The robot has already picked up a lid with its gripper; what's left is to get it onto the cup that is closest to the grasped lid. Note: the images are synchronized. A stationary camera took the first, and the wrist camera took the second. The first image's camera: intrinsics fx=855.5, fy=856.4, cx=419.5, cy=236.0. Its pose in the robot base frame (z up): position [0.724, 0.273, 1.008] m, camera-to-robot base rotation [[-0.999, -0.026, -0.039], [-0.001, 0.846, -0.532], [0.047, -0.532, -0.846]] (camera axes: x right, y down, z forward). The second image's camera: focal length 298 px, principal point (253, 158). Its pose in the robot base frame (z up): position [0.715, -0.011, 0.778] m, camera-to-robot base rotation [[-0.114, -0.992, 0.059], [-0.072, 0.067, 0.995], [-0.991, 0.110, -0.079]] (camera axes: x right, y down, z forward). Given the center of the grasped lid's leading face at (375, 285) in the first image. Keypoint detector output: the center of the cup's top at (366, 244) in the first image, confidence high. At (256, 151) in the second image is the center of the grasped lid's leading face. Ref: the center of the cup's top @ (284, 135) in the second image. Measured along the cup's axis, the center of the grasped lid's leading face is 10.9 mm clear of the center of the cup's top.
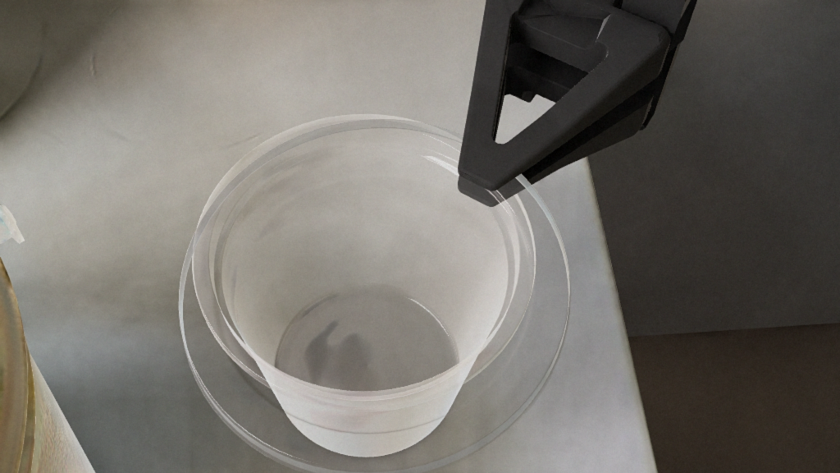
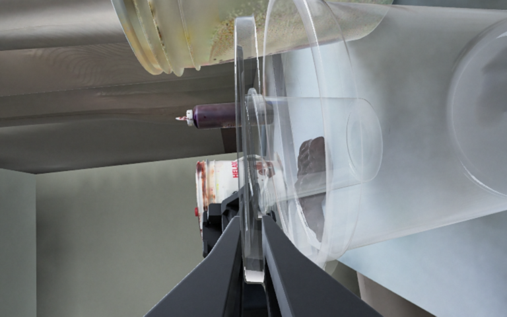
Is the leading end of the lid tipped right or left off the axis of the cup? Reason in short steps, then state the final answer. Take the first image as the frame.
Leading end at (375, 285)
10 mm back along its center line: (372, 271)
If it were straight, that would be at (375, 270)
The difference has a component of 2.5 px left
At about 3.19 px/mm, that's 2.5 / 3.19 = 0.8 mm
Its tail end leans asin(0.8 / 10) = 5° that way, so its leading end points right
Final answer: right

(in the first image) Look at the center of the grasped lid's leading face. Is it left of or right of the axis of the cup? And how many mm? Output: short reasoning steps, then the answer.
Leading end at (375, 285), cup at (366, 244)
Gap along the axis ≈ 10.9 mm
Pushed straight on, it lands at (375, 301)
Its miss has a component of 8.9 px right
Scale that way ≈ 2.93 px/mm
Offset = 8.9 / 2.93 = 3.0 mm
Final answer: 3.0 mm right

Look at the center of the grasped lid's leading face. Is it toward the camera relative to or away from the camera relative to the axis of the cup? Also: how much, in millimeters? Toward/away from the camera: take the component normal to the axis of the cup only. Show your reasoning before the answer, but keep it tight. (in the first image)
The first image: leading end at (375, 285), cup at (366, 244)
The second image: leading end at (256, 151), cup at (284, 135)
Let g be the gap along the axis, d the offset away from the first image's camera, and s the offset to the right in the first image
s ≈ 3.0 mm
In the first image it looks -13.4 mm out along the axis: 0.52 g + 0.85 d - 0.01 s = -13.4
In the second image it looks 14.7 mm out along the axis: 0.98 g - 0.18 d - 0.03 s = 14.7
Solving: g = 11.0 mm, d = -22.4 mm
Final answer: 22.4 mm toward

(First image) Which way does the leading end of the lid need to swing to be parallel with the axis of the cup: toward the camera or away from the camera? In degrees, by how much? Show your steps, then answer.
If it were straight, the lid would be seen about 29° from end-on
It's seen about 26° from end-on
Its tail end leans 29 - 26 = 3° toward the camera, so its leading end points away from the camera
Final answer: 3° toward
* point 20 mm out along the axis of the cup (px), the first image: (365, 212)
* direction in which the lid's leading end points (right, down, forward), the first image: [0.03, 0.49, 0.87]
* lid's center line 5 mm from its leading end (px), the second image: (246, 151)
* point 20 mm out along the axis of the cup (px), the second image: (238, 139)
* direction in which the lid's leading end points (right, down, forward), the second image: [1.00, -0.04, 0.02]
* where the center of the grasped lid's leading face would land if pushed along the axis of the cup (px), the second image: (277, 148)

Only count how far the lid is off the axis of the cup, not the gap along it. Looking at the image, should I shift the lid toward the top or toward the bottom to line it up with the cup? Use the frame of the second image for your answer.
Shift it toward the top of the image.

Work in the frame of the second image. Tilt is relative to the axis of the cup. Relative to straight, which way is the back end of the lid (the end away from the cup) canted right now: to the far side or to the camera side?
Far side

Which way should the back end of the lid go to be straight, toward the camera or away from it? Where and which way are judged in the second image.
Toward the camera, by 4°.
